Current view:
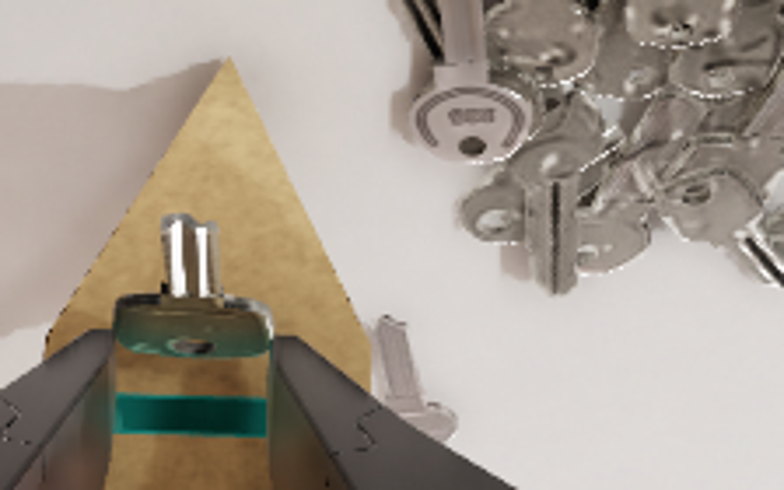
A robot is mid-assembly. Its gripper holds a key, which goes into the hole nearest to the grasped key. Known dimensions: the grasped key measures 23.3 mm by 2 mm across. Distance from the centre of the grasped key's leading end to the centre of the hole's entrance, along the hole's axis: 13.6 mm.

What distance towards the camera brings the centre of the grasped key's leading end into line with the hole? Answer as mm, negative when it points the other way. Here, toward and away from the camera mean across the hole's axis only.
2.1
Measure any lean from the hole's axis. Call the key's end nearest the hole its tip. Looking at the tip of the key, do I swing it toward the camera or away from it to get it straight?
Toward
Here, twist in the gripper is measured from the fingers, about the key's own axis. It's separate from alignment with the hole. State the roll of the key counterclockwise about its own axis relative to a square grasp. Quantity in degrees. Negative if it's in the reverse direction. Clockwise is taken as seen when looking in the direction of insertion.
-2
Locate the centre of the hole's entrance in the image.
(201, 415)
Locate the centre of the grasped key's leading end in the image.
(195, 353)
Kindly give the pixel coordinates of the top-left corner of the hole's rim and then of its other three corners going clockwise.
(115, 396), (289, 401), (288, 434), (112, 429)
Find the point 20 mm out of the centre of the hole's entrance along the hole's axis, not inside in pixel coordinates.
(195, 338)
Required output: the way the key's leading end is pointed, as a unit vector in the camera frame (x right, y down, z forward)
[0.02, 0.31, 0.95]
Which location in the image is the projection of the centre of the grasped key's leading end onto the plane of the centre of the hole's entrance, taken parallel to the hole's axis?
(199, 404)
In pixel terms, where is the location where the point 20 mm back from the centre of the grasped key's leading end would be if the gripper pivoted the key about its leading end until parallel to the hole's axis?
(188, 267)
